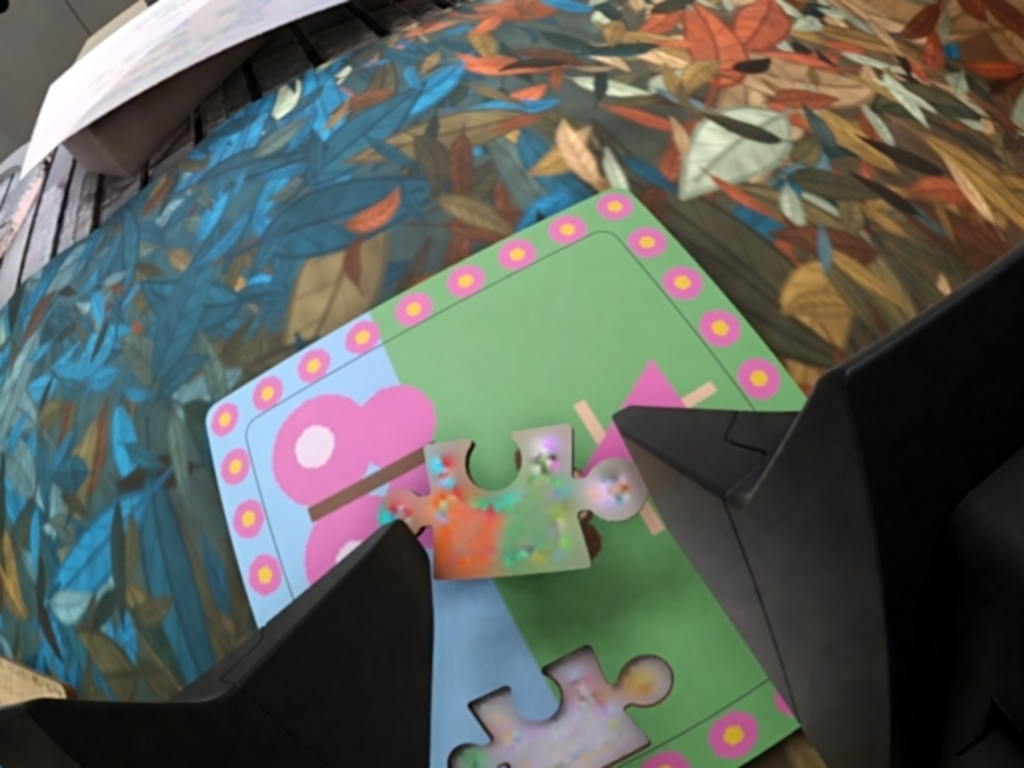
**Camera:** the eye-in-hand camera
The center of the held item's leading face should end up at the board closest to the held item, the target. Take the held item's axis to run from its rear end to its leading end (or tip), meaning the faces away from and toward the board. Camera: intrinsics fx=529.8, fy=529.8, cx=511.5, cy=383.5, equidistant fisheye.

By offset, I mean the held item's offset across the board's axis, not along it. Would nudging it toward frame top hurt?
No
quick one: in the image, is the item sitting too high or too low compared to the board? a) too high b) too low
b
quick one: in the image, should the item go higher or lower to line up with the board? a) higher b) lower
a
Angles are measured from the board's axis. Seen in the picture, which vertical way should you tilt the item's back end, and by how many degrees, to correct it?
Up, 7°
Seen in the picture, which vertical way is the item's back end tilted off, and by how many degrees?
Down, 7°
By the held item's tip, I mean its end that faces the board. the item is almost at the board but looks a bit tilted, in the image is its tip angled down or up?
its tip is angled up.
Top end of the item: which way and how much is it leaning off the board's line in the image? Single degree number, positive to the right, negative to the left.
-6°
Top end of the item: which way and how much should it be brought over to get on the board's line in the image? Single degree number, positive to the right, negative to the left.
6°
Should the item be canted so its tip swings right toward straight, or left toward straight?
Left
